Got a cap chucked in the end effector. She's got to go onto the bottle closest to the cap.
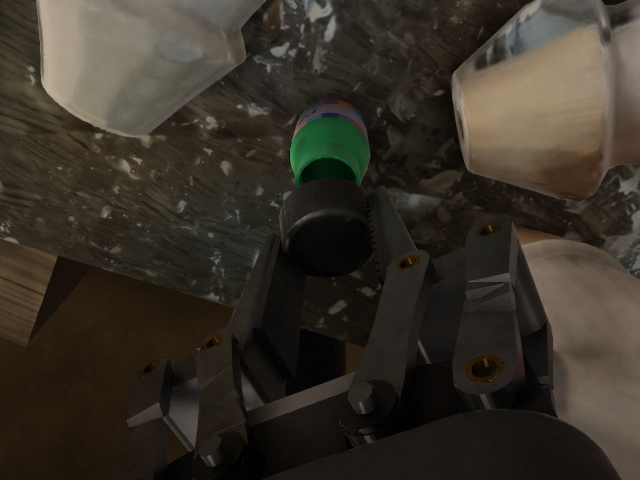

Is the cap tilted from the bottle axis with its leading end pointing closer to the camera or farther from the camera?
Closer
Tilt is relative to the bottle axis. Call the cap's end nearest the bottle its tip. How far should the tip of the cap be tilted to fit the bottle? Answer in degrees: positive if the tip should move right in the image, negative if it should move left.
+9°
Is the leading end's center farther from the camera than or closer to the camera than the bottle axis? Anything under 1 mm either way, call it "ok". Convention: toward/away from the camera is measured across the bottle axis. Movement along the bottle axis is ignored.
ok
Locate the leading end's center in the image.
(326,214)
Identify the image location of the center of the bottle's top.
(327,185)
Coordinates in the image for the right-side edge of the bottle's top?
(360,188)
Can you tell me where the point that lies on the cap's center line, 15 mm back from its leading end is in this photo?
(331,242)
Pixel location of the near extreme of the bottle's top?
(329,154)
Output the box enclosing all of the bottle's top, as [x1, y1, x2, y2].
[295, 155, 359, 215]
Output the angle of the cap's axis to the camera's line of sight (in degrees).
42°
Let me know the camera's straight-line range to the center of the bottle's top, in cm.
22.1 cm
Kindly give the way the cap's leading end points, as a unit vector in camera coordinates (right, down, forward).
[-0.11, -0.69, 0.71]
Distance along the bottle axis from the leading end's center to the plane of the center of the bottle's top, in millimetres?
29.7 mm
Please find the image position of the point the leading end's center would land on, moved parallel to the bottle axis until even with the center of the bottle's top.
(328,185)
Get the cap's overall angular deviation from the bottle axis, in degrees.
18°
